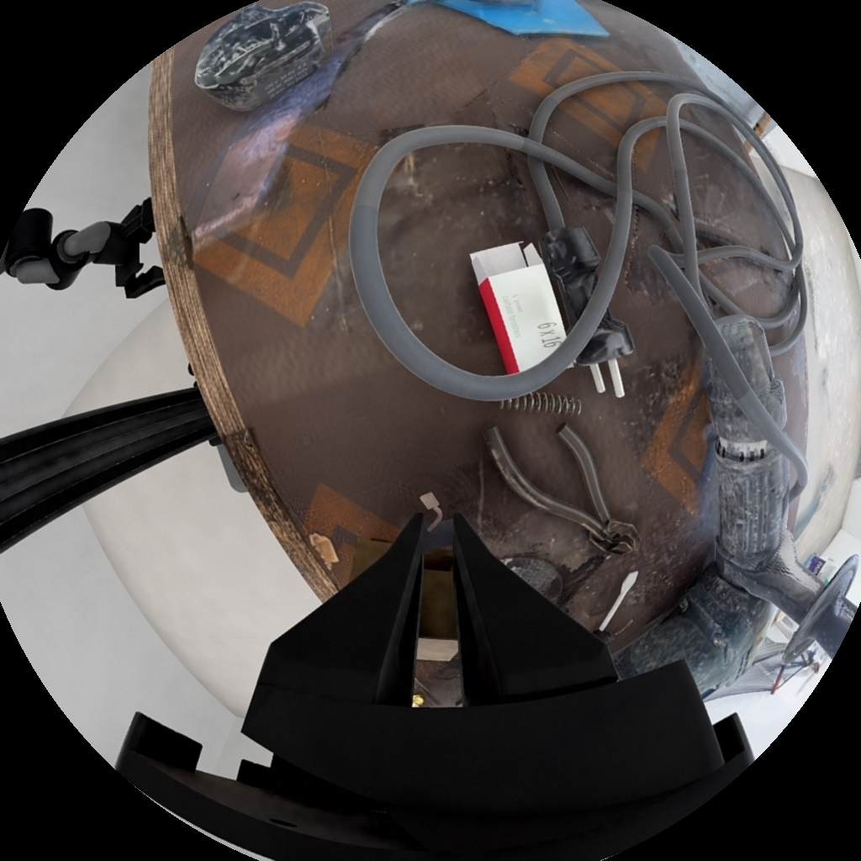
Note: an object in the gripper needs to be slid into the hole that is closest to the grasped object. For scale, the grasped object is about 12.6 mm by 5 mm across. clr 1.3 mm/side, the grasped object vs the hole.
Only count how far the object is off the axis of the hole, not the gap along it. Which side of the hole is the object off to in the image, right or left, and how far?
Left, 1.7 mm

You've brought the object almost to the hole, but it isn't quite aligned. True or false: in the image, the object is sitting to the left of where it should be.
True

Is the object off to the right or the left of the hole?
It's off to the left.

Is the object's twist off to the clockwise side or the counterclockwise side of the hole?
counterclockwise

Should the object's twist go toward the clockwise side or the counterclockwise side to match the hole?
clockwise

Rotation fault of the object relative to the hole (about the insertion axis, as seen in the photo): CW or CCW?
CCW

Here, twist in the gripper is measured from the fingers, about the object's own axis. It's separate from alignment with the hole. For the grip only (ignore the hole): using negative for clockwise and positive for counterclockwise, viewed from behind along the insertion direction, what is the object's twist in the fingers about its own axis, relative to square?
12°

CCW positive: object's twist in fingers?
+12°

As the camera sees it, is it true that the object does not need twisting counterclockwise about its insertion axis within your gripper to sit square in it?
Yes

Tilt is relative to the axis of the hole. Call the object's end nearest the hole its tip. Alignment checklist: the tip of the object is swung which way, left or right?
right

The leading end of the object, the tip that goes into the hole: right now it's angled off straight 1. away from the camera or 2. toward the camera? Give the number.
1

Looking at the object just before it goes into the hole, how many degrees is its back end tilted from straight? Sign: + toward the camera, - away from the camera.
+6°

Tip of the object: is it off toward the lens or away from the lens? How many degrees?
Away from the lens, 6°
